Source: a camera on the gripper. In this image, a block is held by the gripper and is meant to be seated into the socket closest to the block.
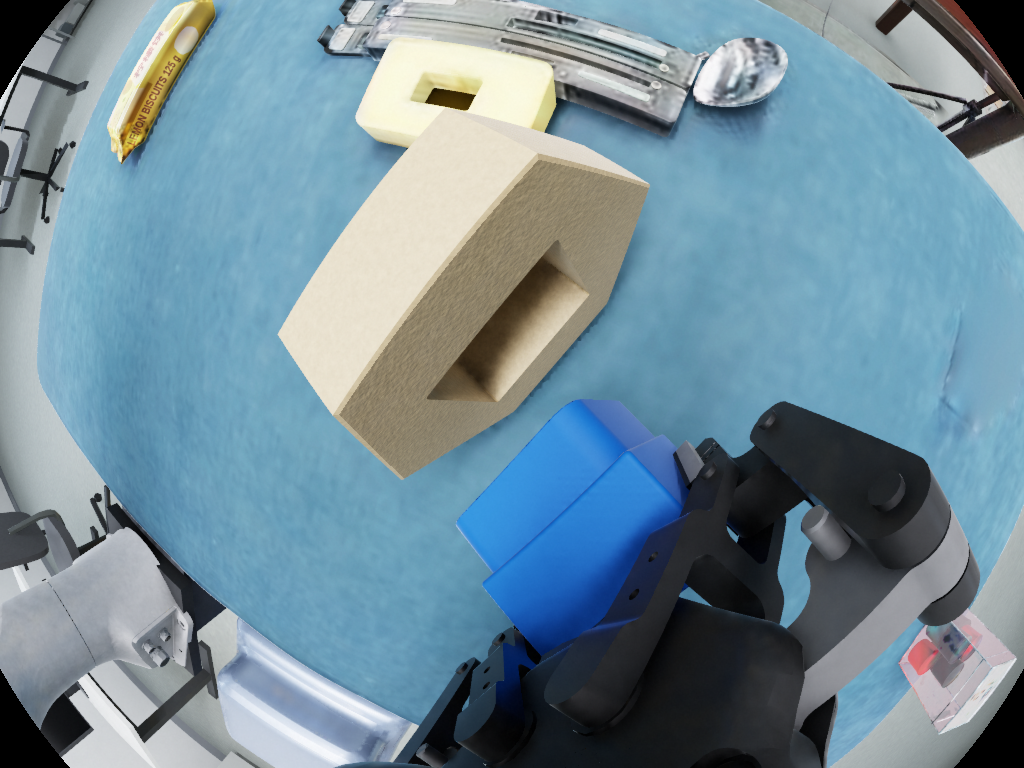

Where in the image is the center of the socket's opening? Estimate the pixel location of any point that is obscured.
(521, 337)

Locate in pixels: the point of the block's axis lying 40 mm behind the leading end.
(621, 545)

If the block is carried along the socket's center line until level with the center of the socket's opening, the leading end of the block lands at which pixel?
(470, 386)

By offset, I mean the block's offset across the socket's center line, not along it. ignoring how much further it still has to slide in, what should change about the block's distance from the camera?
make it farther

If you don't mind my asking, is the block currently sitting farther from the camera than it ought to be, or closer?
closer

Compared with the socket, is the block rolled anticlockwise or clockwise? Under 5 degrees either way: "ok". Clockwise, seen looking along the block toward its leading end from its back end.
anticlockwise

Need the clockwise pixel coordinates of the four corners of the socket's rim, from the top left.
(557, 238), (589, 294), (497, 402), (425, 399)

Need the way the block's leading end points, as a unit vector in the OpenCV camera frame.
[-0.62, -0.68, 0.39]

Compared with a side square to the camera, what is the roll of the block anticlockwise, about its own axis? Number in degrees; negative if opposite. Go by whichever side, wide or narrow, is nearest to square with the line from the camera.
23

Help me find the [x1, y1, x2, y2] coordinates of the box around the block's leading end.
[446, 397, 623, 530]

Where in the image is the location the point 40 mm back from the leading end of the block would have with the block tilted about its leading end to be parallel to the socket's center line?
(626, 538)

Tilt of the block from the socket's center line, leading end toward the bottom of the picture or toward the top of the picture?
up

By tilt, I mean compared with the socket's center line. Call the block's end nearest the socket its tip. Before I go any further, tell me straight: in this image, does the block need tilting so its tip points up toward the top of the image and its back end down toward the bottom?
No

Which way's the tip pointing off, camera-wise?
Away from the camera.

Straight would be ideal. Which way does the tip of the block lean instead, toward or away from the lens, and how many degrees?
Away from the lens, 7°

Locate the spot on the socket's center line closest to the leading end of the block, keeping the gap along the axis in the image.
(597, 405)

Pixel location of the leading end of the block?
(544, 460)

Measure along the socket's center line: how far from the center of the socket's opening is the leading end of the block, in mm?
38.8 mm

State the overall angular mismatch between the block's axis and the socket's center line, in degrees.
8 degrees
